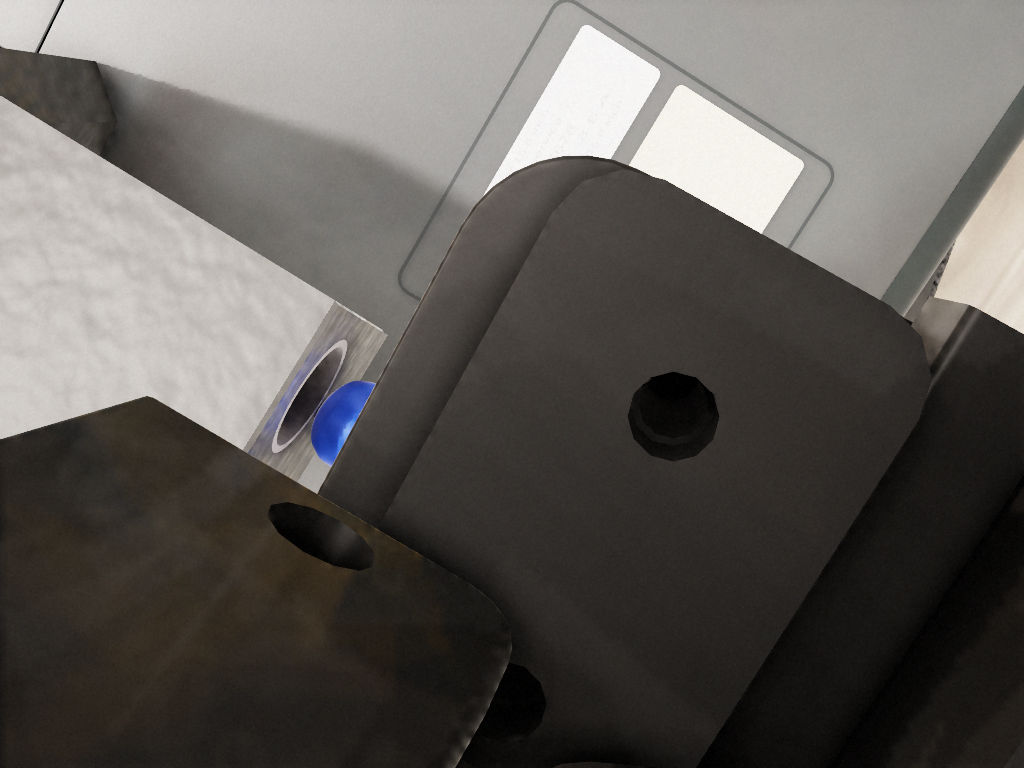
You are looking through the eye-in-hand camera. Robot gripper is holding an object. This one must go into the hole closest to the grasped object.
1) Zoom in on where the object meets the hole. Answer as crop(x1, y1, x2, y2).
crop(250, 300, 430, 480)
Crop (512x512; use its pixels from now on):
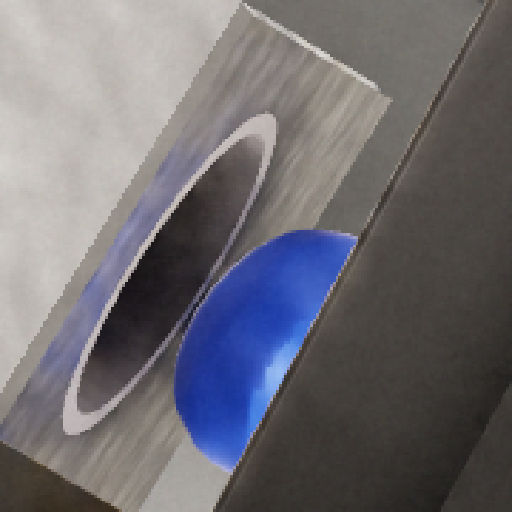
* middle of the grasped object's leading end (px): (251, 322)
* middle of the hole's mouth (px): (171, 274)
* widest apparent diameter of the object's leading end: 252 px
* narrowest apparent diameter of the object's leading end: 127 px
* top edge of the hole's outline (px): (260, 134)
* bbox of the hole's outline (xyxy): [76, 133, 263, 414]
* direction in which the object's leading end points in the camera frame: [-0.76, -0.51, 0.41]
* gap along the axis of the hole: 2.7 mm
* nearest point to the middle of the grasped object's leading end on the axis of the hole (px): (225, 307)
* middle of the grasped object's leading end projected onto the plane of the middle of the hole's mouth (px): (200, 291)
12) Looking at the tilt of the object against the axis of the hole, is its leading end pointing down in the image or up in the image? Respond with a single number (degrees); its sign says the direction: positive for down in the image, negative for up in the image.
-4
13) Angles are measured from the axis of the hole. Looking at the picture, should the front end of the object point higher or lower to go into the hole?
lower
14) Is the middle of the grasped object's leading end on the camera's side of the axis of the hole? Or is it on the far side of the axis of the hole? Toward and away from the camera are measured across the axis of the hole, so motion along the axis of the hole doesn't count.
far side
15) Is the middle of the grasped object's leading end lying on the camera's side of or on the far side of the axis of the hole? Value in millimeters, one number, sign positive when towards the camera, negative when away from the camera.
-7.3
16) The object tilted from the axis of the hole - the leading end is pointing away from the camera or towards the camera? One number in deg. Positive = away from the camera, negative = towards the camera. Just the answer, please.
20
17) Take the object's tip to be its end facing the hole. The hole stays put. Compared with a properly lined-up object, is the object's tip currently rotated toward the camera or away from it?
The tip is rotated 20° away from the camera.
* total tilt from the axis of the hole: 21°
